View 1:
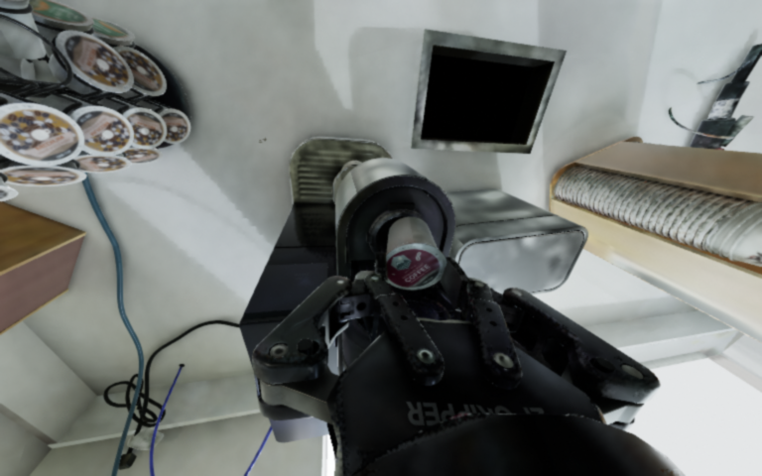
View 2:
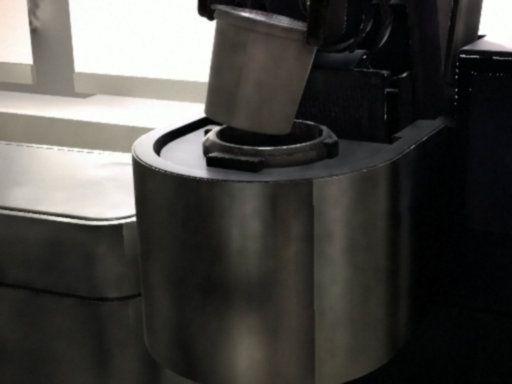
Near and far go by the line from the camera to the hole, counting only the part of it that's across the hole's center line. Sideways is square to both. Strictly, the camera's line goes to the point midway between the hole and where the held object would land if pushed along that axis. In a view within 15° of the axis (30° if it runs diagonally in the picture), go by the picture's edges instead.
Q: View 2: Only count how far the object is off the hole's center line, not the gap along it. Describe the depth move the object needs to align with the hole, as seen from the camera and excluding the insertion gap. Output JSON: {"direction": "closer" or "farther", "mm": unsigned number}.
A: {"direction": "farther", "mm": 4}

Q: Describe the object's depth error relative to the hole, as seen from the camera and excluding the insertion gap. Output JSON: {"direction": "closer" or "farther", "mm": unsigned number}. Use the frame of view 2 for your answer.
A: {"direction": "closer", "mm": 4}

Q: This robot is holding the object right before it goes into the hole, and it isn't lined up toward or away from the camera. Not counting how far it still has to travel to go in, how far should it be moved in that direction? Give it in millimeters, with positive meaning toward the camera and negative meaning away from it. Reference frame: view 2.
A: -4 mm

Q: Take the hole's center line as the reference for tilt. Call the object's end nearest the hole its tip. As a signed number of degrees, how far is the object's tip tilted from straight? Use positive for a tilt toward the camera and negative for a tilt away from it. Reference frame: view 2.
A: +3°

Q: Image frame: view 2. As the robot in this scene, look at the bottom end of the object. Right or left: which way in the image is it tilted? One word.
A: left

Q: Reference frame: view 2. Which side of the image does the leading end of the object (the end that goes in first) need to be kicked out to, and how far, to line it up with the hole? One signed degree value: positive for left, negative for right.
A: -14°

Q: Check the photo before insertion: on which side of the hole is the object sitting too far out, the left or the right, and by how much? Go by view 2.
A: The left, 10 mm

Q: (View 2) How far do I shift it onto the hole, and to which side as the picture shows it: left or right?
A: 10 mm to the right

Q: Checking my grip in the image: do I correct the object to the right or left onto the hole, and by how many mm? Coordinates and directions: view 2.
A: Right, 10 mm
